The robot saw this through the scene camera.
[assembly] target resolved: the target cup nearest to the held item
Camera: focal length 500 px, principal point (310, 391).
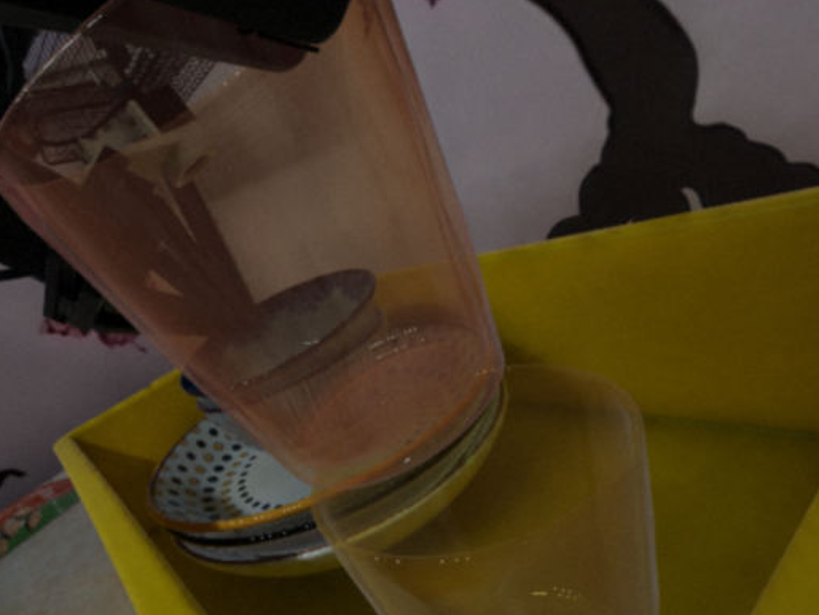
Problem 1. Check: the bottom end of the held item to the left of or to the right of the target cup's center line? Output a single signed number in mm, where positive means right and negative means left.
-11.7
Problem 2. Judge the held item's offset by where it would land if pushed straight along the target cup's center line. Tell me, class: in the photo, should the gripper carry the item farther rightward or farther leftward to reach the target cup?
It should carry it farther rightward.
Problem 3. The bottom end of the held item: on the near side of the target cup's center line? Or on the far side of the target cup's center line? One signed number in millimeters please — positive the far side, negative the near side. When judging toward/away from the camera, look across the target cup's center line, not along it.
3.7
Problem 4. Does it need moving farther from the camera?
No.
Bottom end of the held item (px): (390, 406)
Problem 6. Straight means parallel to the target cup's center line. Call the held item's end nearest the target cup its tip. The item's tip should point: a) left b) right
a
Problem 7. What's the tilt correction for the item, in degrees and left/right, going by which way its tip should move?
8.2° left
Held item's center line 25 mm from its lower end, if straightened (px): (354, 322)
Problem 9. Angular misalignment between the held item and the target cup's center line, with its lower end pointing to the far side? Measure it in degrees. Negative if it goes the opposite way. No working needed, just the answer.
3.6
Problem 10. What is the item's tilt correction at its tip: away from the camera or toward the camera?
The tip needs 3.6° toward the camera.
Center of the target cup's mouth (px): (454, 442)
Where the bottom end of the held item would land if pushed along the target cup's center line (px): (410, 451)
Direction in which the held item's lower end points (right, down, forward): [0.54, 0.76, 0.35]
